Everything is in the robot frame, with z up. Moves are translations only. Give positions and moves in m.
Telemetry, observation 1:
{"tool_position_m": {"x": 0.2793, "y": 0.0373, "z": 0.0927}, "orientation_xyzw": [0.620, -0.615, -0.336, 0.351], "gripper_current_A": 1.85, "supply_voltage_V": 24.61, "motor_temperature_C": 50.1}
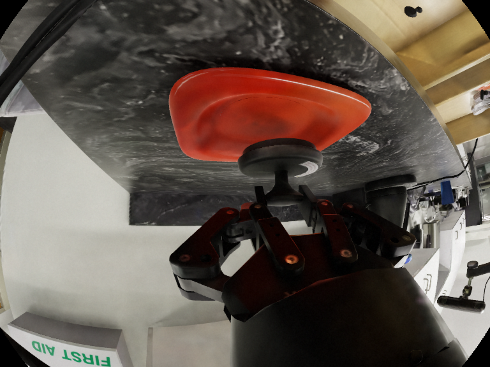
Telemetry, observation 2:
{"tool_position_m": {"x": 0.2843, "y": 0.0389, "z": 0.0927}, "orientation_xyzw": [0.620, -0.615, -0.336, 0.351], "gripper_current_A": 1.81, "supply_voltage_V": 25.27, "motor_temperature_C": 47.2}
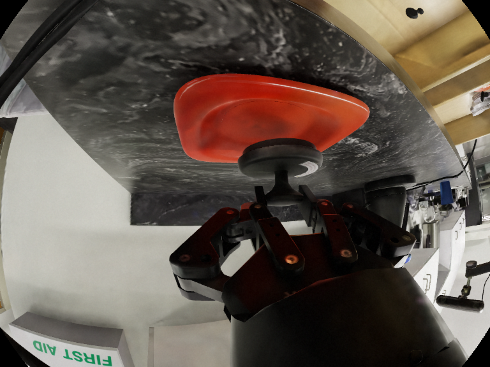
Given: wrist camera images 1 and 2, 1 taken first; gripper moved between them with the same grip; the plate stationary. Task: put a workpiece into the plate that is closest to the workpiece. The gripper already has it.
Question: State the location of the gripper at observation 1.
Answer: {"x": 0.2793, "y": 0.0373, "z": 0.0927}
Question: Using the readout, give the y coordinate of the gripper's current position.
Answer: 0.0389 m
